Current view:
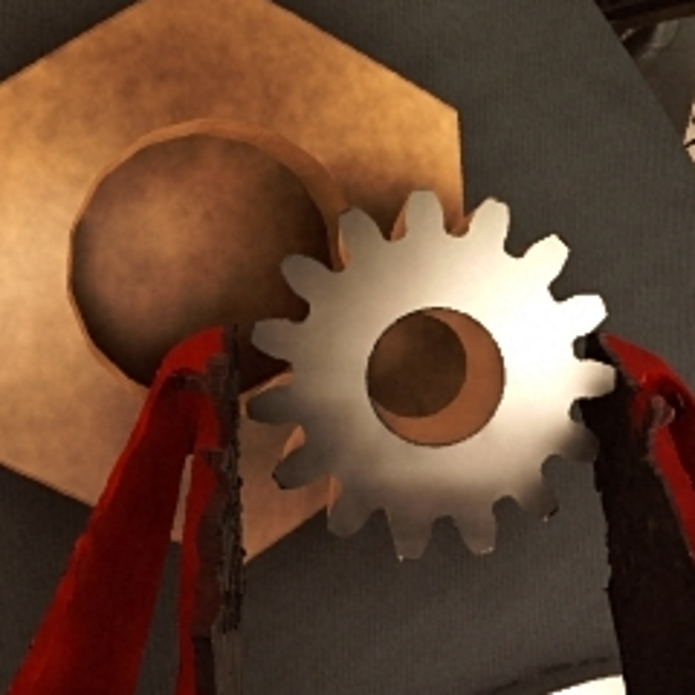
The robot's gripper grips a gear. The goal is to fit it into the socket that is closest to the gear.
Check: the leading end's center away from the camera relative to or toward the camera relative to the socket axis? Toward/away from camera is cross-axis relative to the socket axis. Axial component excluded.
Away
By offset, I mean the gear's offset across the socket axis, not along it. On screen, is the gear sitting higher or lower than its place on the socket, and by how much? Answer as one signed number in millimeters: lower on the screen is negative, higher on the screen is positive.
-5.9 mm
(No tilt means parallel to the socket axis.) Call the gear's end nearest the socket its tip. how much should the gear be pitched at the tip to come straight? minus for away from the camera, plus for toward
+18°
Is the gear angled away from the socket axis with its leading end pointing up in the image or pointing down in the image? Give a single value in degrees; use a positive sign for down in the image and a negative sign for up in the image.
0
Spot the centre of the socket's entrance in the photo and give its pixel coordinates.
[218, 268]
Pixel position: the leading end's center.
[414, 365]
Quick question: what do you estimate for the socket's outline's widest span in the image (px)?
299
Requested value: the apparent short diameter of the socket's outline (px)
294
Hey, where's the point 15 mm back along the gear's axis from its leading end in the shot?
[426, 371]
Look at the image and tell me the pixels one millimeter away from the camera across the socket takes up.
7.0
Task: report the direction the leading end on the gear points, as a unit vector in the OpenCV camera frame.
[0.02, 0.11, 0.99]
